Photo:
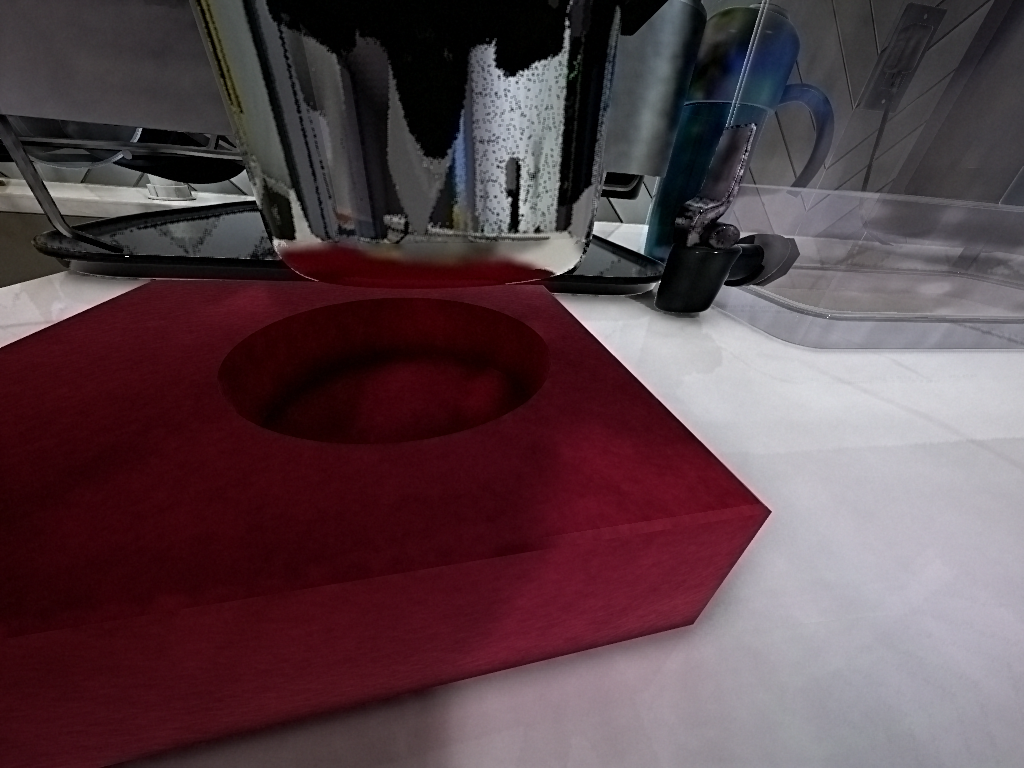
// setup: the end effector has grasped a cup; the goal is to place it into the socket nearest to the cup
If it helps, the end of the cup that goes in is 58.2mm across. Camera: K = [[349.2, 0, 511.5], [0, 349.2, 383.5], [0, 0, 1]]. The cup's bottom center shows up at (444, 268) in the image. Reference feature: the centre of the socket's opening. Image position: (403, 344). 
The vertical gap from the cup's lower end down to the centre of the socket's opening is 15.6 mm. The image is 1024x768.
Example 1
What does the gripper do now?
Swing the cup's upper end 3° to the right and 7° nearer to the camera, pivoting on its bottom. Shift the cup 9.1 mm to the left and 2.3 mm nearer to the camera. Then slide it straight in.
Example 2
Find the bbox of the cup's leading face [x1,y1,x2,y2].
[297, 255, 576, 294]
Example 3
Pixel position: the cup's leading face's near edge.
(456, 293)
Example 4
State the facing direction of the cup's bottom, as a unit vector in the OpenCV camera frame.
[0.00, 0.90, 0.43]
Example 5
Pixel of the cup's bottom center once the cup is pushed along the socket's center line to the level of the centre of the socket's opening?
(446, 339)
